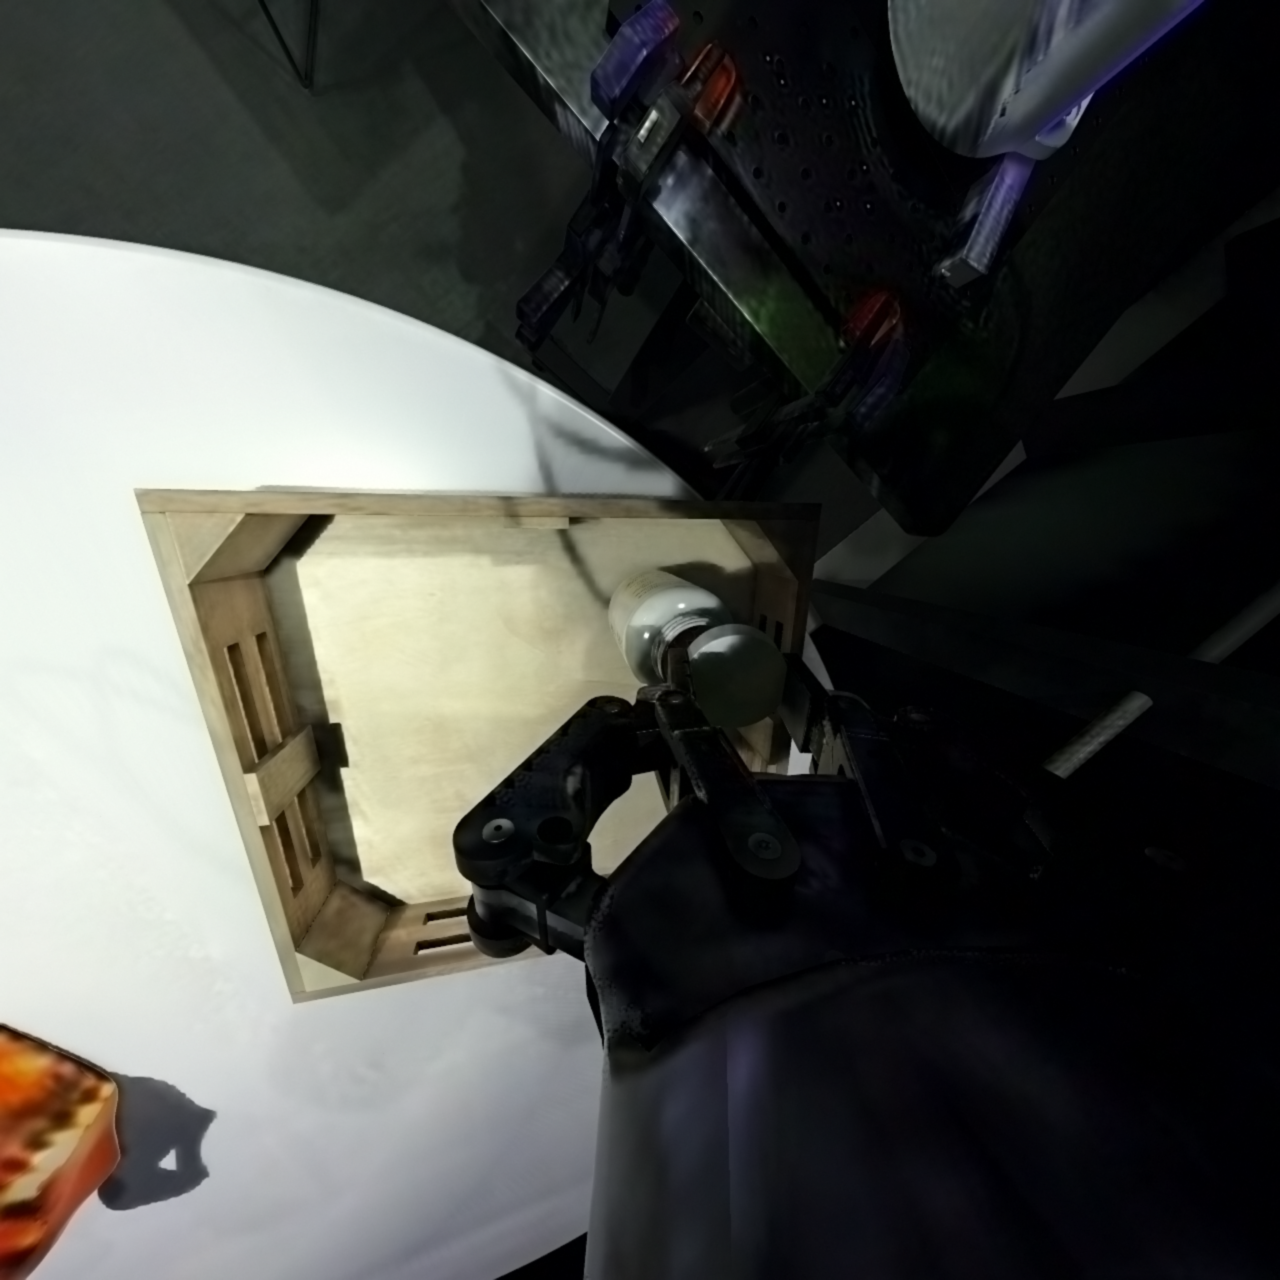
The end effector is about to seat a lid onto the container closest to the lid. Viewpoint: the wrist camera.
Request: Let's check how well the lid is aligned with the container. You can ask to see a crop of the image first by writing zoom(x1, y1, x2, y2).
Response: zoom(610, 520, 830, 740)
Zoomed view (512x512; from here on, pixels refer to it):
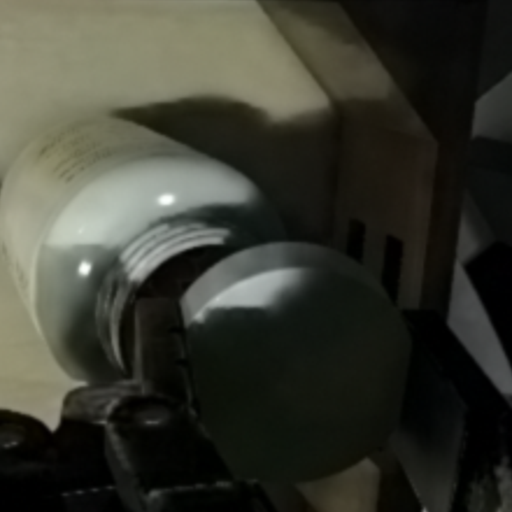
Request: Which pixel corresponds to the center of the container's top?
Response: (207, 326)
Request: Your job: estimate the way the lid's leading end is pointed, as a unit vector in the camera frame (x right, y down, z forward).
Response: [0.03, -0.37, 0.93]
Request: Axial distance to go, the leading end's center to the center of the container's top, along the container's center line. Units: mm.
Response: 15 mm
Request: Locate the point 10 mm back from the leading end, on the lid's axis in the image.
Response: (291, 378)
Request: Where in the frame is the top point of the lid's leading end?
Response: (290, 241)
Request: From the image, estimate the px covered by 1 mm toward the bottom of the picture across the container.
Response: 5.1
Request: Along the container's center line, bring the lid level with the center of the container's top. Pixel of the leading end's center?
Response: (248, 322)
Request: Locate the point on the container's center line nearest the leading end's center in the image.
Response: (236, 355)
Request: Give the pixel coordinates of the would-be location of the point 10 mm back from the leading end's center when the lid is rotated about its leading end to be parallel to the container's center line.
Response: (305, 372)
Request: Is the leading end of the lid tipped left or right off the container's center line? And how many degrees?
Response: 13° right
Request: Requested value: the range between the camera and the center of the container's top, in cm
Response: 18.2 cm
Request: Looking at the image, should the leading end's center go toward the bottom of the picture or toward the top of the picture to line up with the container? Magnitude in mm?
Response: 0 mm
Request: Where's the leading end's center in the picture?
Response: (280, 350)
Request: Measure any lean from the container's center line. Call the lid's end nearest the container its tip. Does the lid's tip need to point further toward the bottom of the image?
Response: Yes
